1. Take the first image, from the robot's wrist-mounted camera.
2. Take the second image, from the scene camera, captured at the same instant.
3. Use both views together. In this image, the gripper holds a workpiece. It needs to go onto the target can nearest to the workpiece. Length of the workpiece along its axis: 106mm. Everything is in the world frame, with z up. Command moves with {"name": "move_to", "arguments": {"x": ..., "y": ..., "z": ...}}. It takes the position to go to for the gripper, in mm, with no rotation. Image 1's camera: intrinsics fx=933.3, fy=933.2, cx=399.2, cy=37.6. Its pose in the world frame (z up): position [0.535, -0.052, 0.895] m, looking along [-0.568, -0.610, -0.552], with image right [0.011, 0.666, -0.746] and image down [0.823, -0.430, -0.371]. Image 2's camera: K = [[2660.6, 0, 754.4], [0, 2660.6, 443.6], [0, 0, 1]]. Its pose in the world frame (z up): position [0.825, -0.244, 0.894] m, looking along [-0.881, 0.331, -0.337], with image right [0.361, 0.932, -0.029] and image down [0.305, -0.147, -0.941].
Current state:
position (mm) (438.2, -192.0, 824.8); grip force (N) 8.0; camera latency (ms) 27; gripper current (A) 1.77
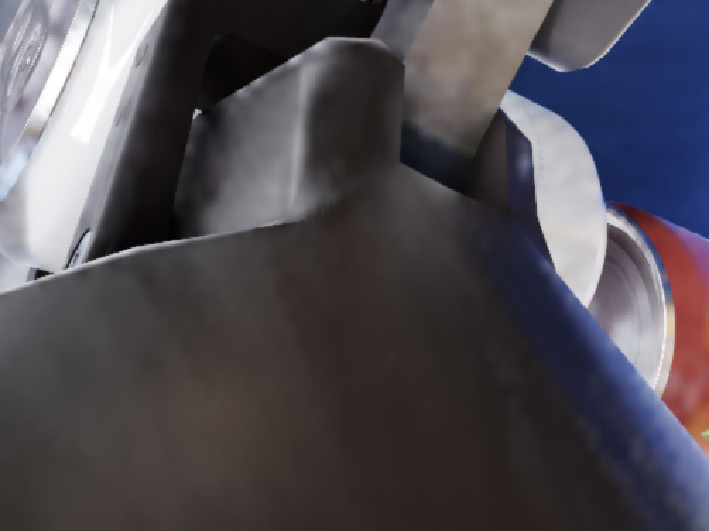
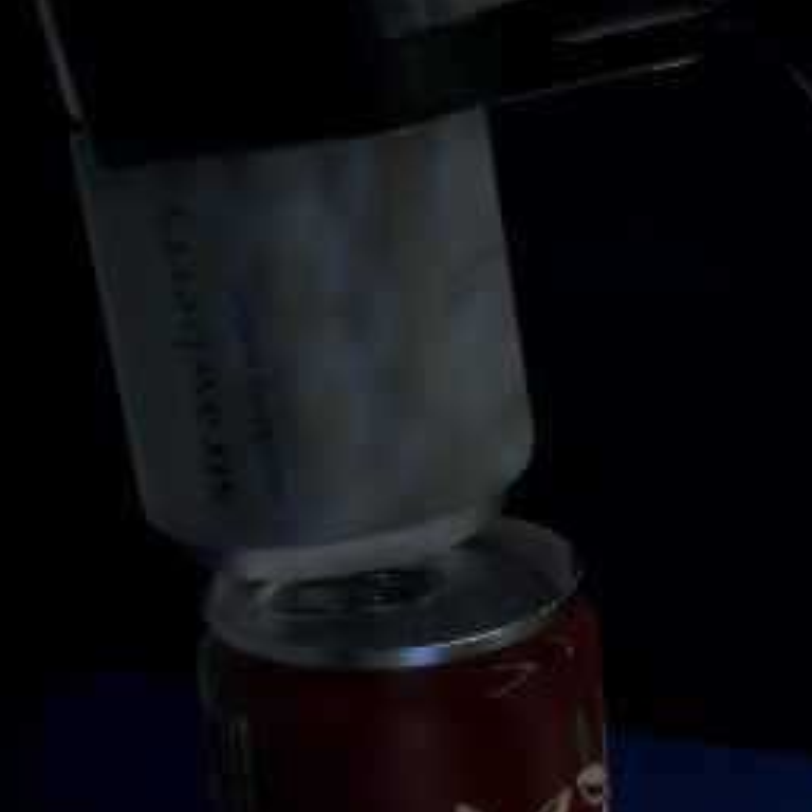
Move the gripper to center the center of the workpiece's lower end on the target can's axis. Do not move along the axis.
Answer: {"name": "move_to", "arguments": {"x": 454.0, "y": -189.3, "z": 824.8}}
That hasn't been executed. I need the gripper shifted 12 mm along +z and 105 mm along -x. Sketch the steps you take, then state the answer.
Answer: Now at (438.2, -192.0, 824.8)
Move by (-105.0, 0.0, 12.0)
x: 438.2 - 105.0 = 333.2
y: -192.0 + 0.0 = -192.0
z: 824.8 + 12.0 = 836.8
Answer: {"name": "move_to", "arguments": {"x": 333.2, "y": -192.0, "z": 836.8}}
